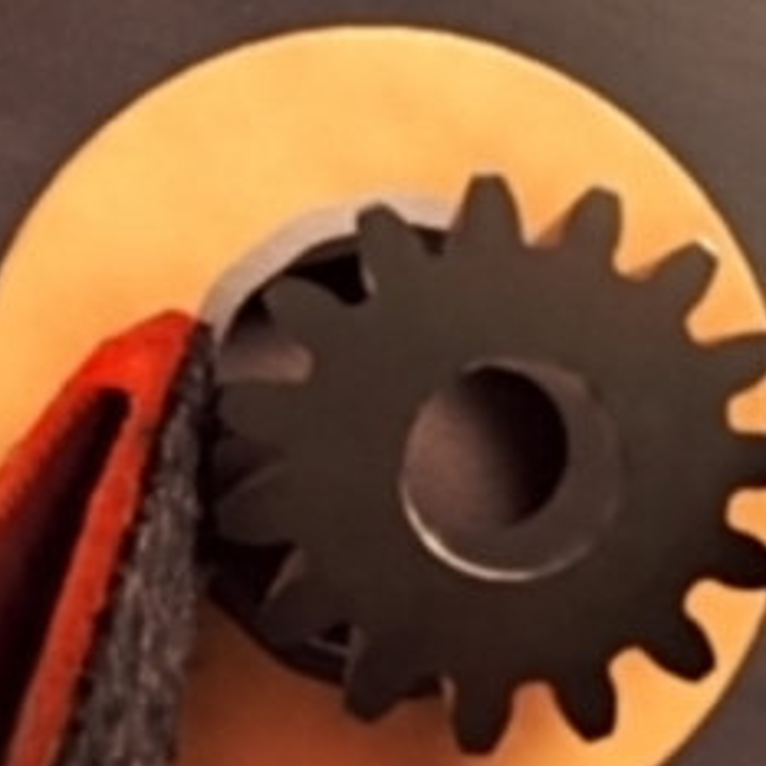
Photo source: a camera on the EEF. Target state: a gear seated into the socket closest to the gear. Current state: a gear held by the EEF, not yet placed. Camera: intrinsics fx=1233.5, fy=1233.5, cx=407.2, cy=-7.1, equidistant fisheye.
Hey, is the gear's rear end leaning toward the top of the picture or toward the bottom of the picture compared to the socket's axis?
down

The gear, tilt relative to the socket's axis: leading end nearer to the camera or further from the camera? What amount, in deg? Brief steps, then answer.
Leading end at (483,448)
20 mm back along its center line: (507,463)
If it were straight, that would be at (582,433)
The difference has a component of 74.5 px nearer to the camera
At about 12.45 px/mm, that's 74.5 / 12.45 = 6.0 mm
Its rear end leans asin(6.0 / 20) = 17° that way, so its leading end points further from the camera
Answer: further, 17 deg

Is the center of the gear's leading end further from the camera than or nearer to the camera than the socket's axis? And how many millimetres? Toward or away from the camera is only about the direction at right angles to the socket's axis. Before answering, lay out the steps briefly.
Leading end at (483,448), socket at (422,443)
Gap along the axis ≈ 8.3 mm
Pushed straight in, it lands at (451,453)
Its miss has a component of 27.6 px further from the camera
Scale that way ≈ 10.0 px/mm
Offset = 27.6 / 10.0 = 2.8 mm
Answer: further, 2.8 mm
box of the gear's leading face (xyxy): [247, 217, 716, 677]
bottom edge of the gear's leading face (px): (519,674)
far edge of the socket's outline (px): (623,409)
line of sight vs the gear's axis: 6 deg
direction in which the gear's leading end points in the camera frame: [-0.02, 0.31, 0.95]
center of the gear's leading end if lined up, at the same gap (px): (452,438)
